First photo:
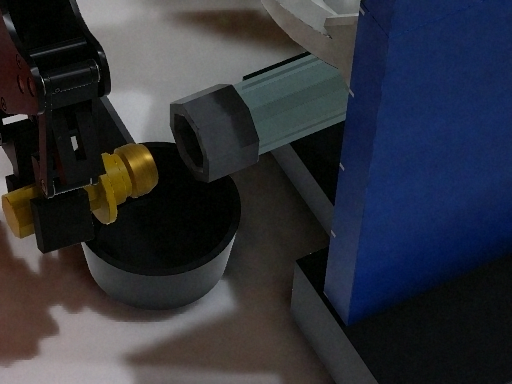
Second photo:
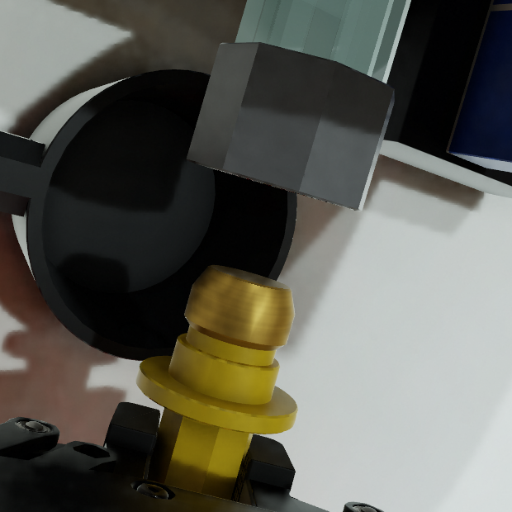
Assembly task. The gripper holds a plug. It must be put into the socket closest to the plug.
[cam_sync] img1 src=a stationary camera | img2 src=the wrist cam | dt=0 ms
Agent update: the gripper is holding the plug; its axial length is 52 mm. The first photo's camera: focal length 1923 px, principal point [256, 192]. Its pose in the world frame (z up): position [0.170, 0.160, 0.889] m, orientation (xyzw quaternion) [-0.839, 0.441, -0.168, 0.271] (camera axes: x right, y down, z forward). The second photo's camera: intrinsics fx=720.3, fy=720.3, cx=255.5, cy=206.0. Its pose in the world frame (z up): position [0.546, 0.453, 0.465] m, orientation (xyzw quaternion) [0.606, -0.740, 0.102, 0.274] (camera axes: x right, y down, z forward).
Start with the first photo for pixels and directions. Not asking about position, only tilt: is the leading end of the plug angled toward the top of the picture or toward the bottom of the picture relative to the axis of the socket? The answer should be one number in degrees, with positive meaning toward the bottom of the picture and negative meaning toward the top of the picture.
1
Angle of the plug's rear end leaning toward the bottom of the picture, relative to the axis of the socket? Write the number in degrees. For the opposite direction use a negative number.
-1
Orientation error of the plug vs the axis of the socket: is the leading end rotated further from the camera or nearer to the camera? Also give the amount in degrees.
Further, 1°
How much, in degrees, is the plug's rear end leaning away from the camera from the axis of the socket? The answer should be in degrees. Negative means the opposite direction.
-1
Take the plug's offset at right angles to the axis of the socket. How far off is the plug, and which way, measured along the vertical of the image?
2 mm toward the bottom
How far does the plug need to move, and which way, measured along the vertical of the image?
2 mm toward the top
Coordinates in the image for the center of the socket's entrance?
[188, 143]
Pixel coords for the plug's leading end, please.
[149, 164]
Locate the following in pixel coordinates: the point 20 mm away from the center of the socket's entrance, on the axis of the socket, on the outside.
[136, 163]
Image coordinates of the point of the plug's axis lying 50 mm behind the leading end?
[16, 215]
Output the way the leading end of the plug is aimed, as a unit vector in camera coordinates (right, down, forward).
[0.87, -0.35, 0.34]
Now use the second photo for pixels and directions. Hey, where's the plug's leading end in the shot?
[250, 276]
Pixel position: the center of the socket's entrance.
[275, 187]
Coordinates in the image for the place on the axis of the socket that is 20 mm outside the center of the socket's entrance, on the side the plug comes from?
[242, 301]
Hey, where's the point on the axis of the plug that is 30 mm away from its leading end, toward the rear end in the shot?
[202, 445]
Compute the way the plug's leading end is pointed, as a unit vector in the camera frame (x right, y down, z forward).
[0.27, -0.96, -0.01]
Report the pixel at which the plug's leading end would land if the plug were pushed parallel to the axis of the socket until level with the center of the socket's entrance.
[276, 187]
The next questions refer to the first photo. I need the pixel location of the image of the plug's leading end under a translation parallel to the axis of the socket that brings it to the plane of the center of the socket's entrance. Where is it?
[190, 147]
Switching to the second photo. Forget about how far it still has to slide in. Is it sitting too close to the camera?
No
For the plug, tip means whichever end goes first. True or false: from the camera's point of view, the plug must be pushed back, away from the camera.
False
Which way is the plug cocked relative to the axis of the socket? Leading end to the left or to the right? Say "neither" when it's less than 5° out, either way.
neither
